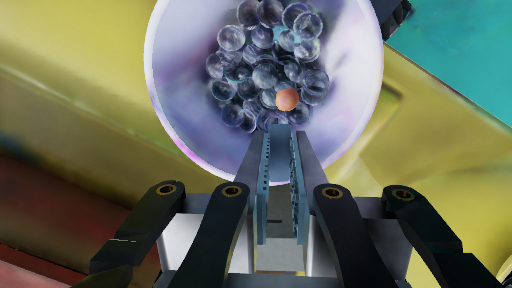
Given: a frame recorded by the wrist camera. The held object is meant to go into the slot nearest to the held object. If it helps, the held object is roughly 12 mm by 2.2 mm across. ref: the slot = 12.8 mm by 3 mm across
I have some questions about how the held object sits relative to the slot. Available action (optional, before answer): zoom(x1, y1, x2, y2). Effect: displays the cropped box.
zoom(190, 80, 360, 250)
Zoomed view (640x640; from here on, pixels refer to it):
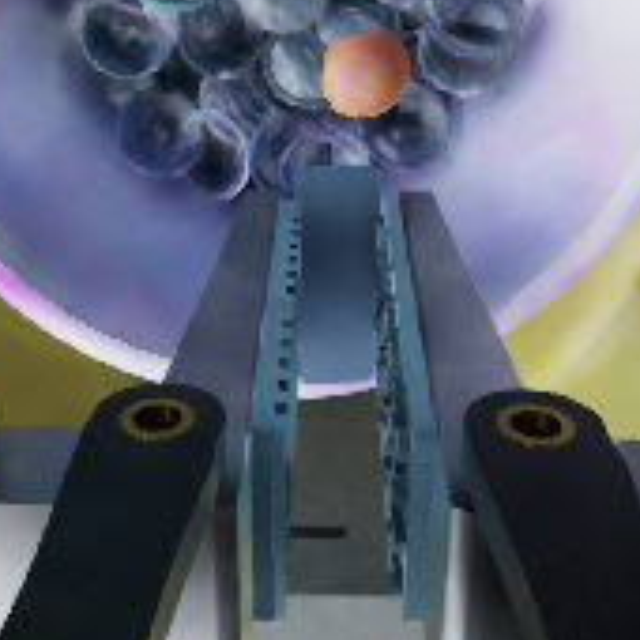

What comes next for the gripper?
Turn the held object 6° clockwise, as seen from its back end. Shift the held object 3.3 mm left and 7.0 mm to the far side. Then push it straight in.

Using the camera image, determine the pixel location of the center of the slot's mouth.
(308, 531)

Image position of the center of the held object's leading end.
(335, 381)

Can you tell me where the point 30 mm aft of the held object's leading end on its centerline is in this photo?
(338, 197)

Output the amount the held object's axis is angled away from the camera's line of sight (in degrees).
58°

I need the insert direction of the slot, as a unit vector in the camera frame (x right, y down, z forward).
[0.00, 0.91, 0.42]

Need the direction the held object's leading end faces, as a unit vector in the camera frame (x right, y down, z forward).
[0.02, 0.91, 0.42]

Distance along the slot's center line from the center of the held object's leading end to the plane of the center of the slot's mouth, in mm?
34.5 mm

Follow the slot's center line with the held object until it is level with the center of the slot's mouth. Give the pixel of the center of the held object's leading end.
(327, 561)

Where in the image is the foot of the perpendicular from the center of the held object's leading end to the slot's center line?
(314, 357)

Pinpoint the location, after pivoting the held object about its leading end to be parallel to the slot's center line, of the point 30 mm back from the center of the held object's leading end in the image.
(342, 197)

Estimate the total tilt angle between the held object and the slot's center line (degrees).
1°
